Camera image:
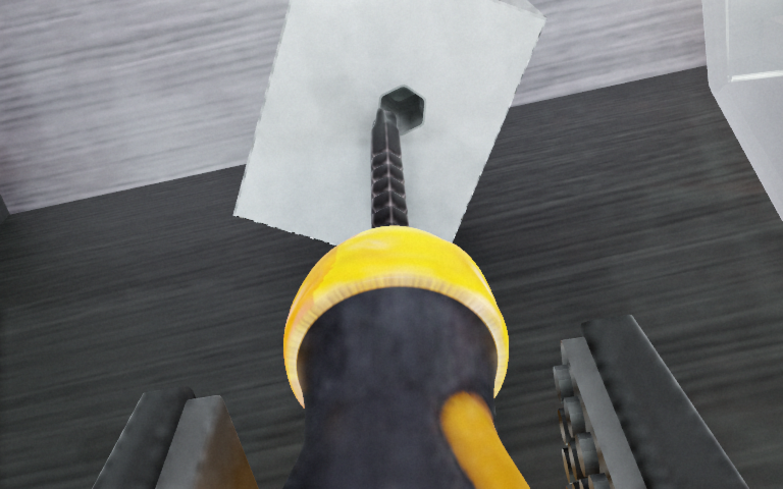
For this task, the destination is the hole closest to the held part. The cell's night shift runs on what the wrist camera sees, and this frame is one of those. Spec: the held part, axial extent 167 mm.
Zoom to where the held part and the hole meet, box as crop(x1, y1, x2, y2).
crop(290, 0, 480, 190)
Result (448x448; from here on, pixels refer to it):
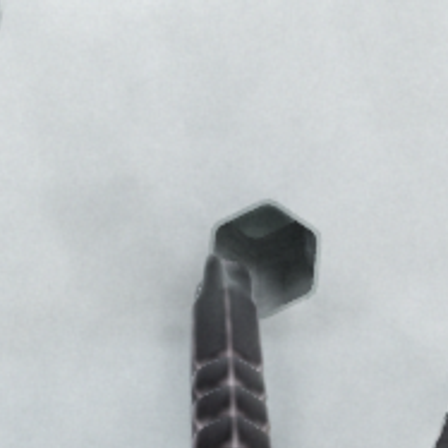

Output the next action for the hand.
Tilt the held part's tail end 4.0 degrees towards the camera, pivoting on its leading end. Move the held part 4 mm right and 7 mm away from the camera. Then slide it straight in.
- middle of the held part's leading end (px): (220, 263)
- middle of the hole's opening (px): (264, 259)
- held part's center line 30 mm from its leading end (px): (229, 411)
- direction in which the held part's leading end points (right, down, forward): [-0.03, -0.52, 0.86]
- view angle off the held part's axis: 20.8 degrees
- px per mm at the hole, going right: 9.8
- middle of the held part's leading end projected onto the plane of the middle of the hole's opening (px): (220, 197)
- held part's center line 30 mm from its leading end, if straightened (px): (221, 385)
